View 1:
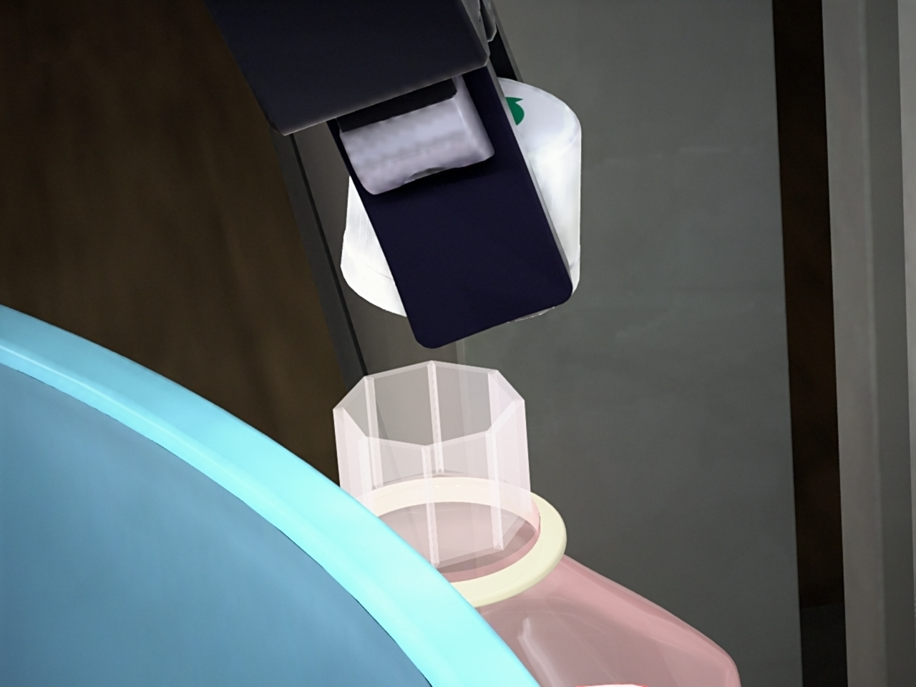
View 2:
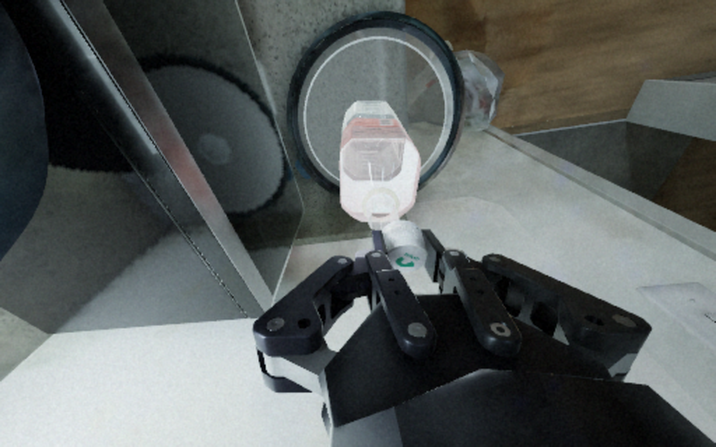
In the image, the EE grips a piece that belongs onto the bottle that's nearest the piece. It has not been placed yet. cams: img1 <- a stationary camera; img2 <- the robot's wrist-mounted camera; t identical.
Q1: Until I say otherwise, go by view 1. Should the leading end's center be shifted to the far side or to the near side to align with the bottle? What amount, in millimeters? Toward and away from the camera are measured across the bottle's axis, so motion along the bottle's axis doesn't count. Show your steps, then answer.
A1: View 1: leading end at [459, 275], bottle at [428, 404]
View 2: leading end at [399, 235], bottle at [383, 219]
Let g be the gap along the axis, d the offset away from view 1's camera, and s the offset to the right in view 1
s ≈ 5.6 mm
In view 1 it looks 16.8 mm out along the axis: 0.88 g + 0.47 d = 16.8
In view 2 it looks 10.2 mm across the axis (right is positive): 0.99 d - 0.16 s = 10.2
Solving: g = 13.1 mm, d = 11.2 mm
Answer: Near side, 11.2 mm
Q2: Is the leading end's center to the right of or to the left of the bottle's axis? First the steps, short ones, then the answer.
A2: Leading end at [459, 275], bottle at [428, 404]
Gap along the axis ≈ 13.1 mm
Pushed straight on, it lands at [466, 361]
Its miss has a component of 41.8 px right
Scale that way ≈ 7.43 px/mm
Offset = 41.8 / 7.43 = 5.6 mm
Answer: Right
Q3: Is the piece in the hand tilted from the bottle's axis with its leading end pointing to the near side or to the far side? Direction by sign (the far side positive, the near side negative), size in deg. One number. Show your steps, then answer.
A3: If it were straight, the piece would be seen about 64° from end-on
It's seen about 64° from end-on
Its back end leans 64 - 64 = 0°
Answer: 0
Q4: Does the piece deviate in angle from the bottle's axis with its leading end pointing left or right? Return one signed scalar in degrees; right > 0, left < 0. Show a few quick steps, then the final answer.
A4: Leading end at [459, 275]
10 mm back along its center line: [462, 207]
If it were straight, that would be at [454, 208]
The difference has a component of 8.3 px right
At about 7.52 px/mm, that's 8.3 / 7.52 = 1.1 mm
Its back end leans asin(1.1 / 10) = 6° that way, so its leading end points left
Answer: -6
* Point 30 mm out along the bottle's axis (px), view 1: [410, 200]
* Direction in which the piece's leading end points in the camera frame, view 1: [-0.04, 0.89, 0.45]
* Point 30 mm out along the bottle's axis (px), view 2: [387, 245]
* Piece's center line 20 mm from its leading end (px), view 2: [403, 256]
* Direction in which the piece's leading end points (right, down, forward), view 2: [0.00, -0.67, 0.74]
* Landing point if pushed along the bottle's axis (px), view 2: [397, 225]
